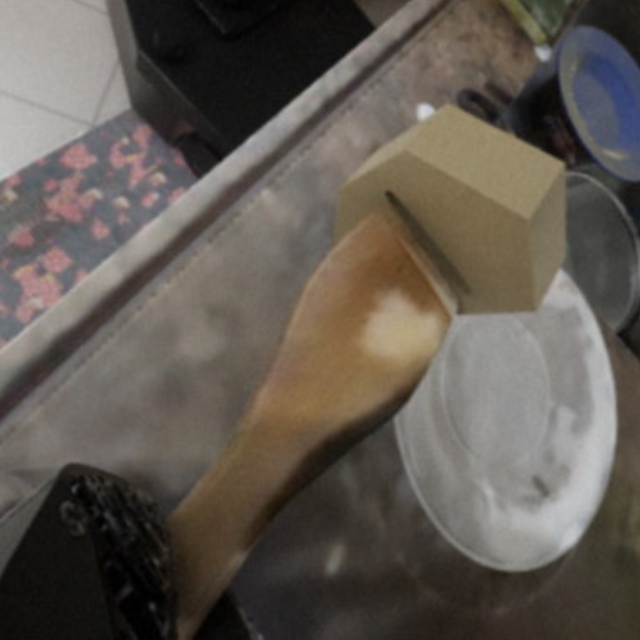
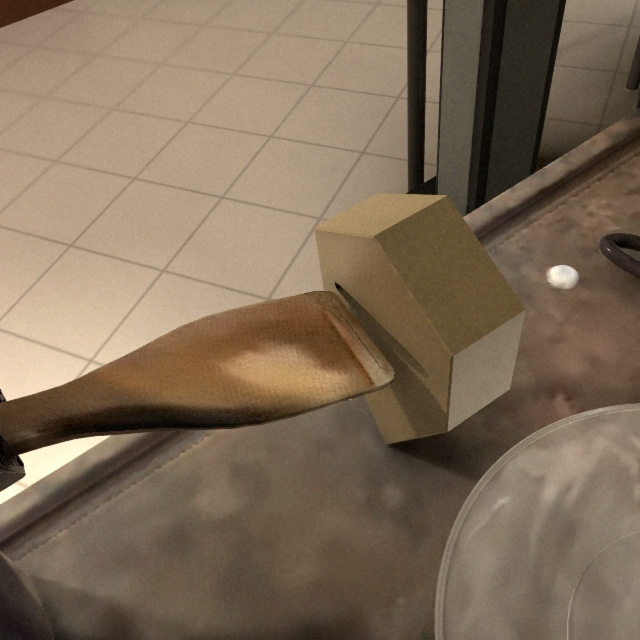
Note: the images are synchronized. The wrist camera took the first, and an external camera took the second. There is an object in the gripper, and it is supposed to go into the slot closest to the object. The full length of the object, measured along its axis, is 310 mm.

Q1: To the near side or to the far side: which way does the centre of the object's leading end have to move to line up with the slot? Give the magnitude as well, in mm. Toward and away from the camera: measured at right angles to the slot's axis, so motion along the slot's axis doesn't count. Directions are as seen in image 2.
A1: Far side, 0.6 mm
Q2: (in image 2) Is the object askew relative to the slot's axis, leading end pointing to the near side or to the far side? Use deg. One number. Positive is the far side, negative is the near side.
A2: 9
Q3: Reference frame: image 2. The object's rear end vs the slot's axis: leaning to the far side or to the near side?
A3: Near side
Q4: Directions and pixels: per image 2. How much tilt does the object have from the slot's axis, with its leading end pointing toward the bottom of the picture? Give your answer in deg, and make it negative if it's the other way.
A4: 14
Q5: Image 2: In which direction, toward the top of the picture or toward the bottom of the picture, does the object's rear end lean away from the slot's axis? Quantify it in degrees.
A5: Up, 14°
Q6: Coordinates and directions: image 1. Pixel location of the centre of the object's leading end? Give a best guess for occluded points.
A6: (422, 252)
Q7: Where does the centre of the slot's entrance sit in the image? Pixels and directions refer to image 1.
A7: (429, 245)
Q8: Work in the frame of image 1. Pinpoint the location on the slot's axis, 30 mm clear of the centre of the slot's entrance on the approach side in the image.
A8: (394, 290)
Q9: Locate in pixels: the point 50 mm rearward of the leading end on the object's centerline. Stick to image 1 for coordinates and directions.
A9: (371, 321)
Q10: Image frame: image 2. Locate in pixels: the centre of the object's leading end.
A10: (363, 331)
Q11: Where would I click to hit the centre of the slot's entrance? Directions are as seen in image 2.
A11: (378, 327)
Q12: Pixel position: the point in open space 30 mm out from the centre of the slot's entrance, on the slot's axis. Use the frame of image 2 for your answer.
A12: (319, 363)
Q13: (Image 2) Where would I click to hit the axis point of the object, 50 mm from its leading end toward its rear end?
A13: (253, 362)
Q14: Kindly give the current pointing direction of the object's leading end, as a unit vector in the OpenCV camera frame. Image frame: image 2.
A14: [0.88, -0.23, 0.42]
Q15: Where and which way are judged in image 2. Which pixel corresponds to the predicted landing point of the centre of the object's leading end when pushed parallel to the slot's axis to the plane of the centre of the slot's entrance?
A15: (376, 323)
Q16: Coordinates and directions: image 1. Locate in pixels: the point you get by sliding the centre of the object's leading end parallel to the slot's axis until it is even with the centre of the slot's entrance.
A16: (430, 242)
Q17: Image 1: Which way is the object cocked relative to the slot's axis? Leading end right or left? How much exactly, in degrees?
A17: Left, 1°
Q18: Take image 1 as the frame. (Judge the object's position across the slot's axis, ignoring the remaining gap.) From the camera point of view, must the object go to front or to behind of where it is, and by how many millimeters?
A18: To behind, 1.8 mm
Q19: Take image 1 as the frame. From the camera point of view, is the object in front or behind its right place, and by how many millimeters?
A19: In front, 1.8 mm
